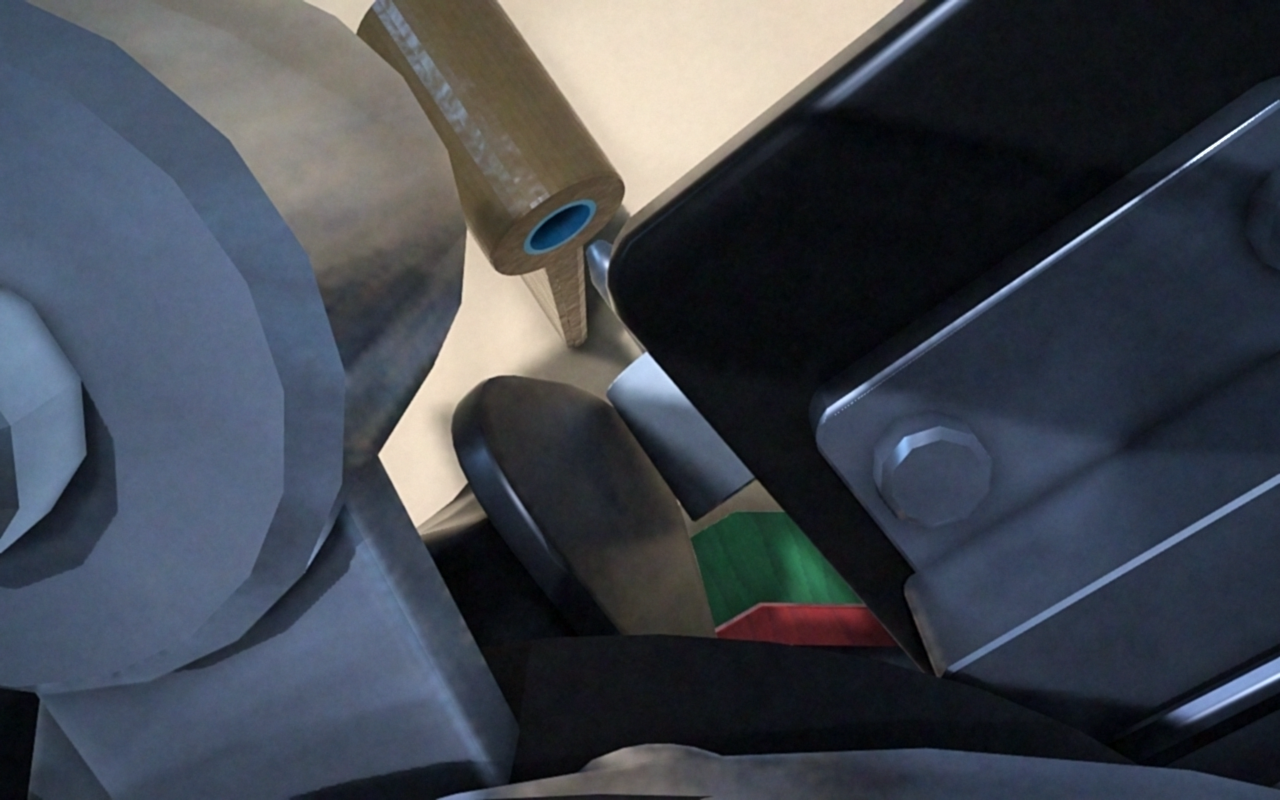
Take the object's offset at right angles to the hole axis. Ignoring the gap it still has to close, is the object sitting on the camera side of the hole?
Yes
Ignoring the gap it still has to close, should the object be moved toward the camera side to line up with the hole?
No
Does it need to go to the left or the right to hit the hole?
left
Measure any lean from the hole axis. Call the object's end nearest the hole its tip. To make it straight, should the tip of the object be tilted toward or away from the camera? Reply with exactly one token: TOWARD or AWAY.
AWAY
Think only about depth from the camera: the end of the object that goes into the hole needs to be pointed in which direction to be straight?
Away from the camera
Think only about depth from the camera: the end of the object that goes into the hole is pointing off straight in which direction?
Toward the camera
